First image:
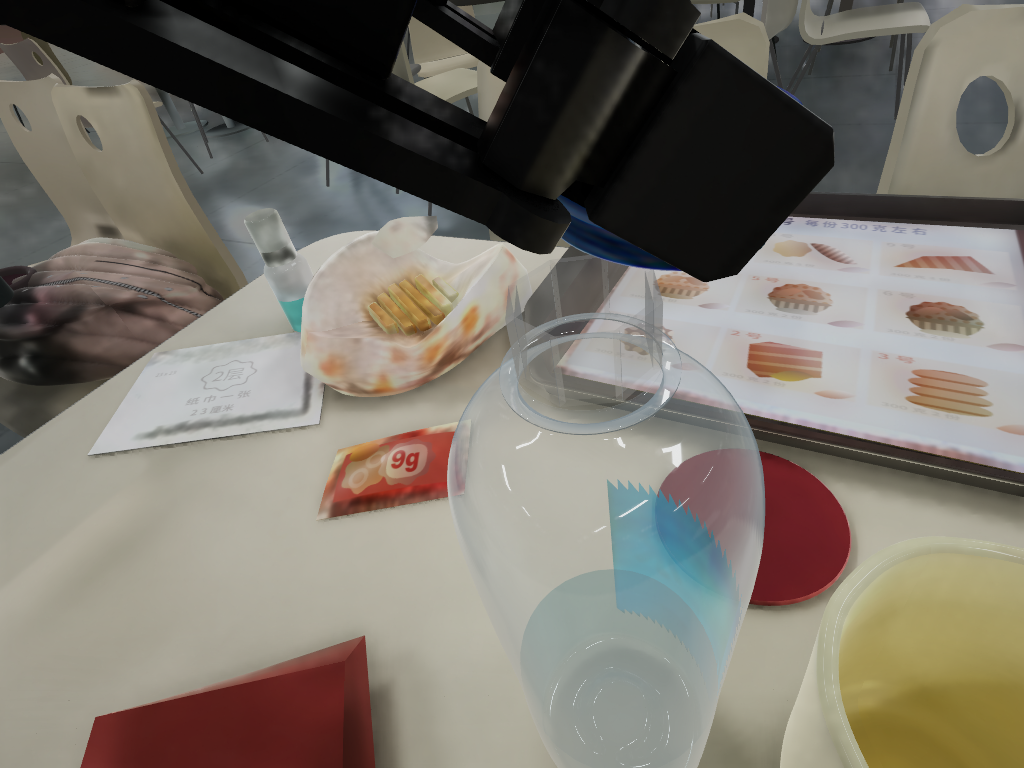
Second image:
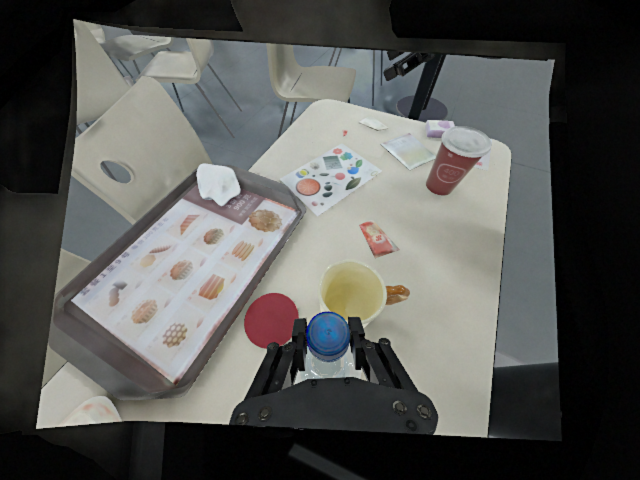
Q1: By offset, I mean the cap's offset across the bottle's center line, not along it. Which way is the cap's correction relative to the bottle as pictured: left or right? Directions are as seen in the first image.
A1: Left
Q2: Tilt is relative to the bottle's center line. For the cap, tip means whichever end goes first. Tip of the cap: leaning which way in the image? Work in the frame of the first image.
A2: Left
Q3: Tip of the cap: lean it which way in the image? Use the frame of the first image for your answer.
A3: Right
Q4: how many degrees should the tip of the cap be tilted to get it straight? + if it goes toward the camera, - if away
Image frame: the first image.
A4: -2.4°
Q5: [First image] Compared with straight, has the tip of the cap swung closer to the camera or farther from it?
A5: closer
